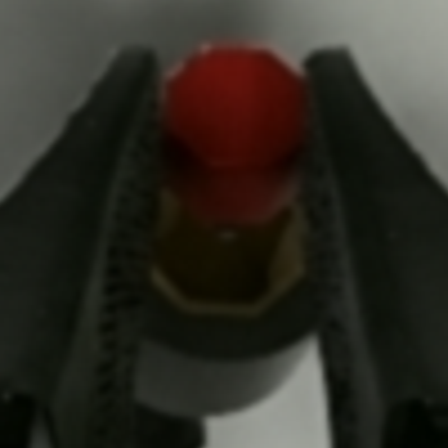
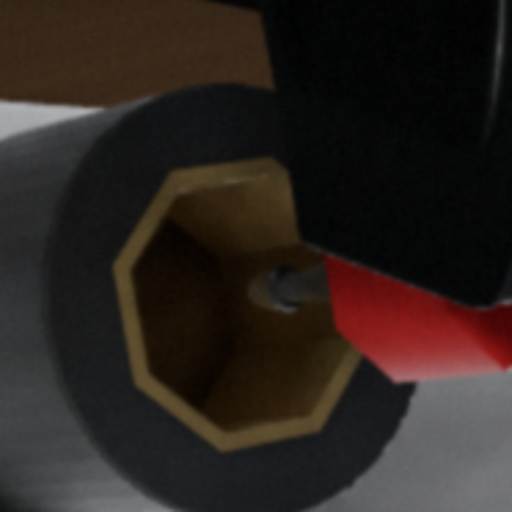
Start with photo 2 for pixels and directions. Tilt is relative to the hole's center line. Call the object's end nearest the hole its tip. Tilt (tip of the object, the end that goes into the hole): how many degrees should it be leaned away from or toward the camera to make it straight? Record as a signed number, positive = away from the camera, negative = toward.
6°
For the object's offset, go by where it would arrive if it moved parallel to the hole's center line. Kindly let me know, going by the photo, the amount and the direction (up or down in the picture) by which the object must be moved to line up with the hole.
Down, 0.8 mm
